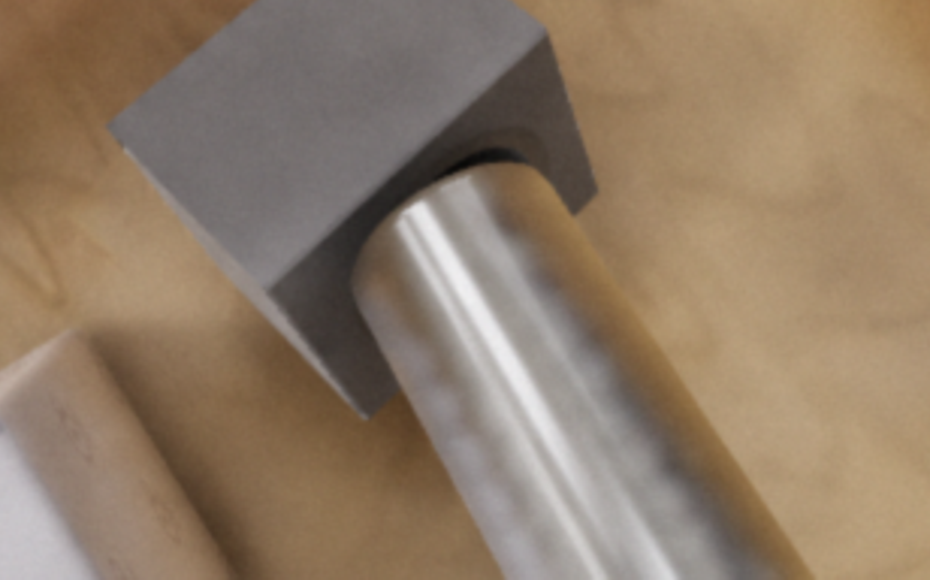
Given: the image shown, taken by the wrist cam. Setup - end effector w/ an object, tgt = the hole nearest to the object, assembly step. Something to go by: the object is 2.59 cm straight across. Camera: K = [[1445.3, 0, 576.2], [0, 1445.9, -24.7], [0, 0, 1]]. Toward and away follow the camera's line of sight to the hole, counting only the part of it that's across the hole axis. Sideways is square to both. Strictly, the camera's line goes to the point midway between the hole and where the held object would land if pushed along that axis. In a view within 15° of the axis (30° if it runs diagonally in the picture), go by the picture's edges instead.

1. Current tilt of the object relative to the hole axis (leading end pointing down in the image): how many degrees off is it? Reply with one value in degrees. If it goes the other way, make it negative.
-15

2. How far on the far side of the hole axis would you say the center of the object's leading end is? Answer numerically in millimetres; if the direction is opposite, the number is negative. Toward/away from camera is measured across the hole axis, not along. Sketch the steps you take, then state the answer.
Leading end at (446, 230), hole at (455, 236)
Gap along the axis ≈ 6.1 mm
Pushed straight in, it lands at (413, 201)
Its miss has a component of 54.7 px towards the camera
Scale that way ≈ 4.13 px/mm
Offset = 54.7 / 4.13 = 13.2 mm
So: -13.2
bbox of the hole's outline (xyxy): [371, 146, 532, 322]
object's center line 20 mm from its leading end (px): (531, 370)
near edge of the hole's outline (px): (414, 199)
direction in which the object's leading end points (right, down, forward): [-0.51, -0.67, 0.54]
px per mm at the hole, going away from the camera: 3.9
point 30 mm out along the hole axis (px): (624, 386)
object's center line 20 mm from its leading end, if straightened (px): (565, 336)
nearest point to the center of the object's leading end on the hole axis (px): (487, 264)
